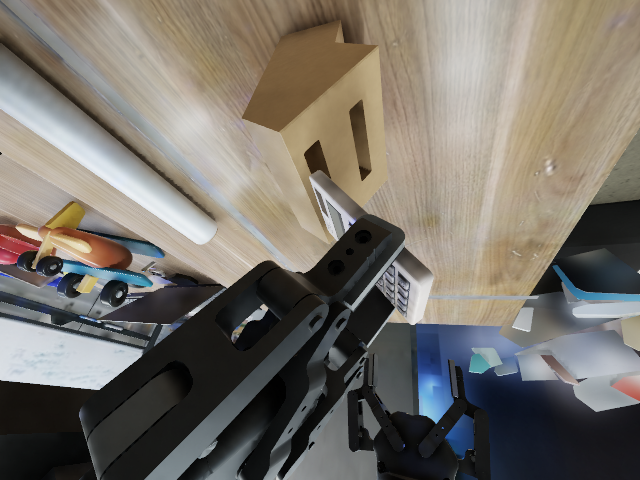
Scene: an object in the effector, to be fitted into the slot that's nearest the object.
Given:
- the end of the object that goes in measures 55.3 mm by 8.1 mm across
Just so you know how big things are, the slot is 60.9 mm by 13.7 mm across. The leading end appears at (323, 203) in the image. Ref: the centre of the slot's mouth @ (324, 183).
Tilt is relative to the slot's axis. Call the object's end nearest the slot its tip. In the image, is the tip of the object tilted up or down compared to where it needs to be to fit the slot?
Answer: up
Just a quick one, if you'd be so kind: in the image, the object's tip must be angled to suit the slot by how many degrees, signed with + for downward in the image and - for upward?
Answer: +14°
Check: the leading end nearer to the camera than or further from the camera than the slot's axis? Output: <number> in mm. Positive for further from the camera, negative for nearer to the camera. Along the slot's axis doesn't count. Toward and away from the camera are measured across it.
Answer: -2.3
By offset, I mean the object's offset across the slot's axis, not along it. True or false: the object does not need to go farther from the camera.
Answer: False
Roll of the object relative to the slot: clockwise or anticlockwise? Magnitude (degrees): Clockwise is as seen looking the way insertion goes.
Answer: clockwise, 2 degrees
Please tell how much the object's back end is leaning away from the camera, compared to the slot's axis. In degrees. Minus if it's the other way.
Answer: -8
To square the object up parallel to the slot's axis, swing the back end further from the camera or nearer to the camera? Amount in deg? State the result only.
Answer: further, 8 degrees
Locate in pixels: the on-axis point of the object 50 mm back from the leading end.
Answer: (371, 254)
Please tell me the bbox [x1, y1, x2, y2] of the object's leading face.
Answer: [307, 167, 336, 230]
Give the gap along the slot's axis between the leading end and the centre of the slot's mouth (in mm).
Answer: 8.5 mm
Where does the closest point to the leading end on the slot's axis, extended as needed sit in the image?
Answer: (333, 188)
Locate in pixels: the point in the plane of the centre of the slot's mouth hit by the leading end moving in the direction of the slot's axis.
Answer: (314, 198)
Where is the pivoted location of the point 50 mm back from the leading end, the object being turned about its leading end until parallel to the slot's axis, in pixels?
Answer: (389, 237)
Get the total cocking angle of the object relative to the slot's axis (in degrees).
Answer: 16 degrees
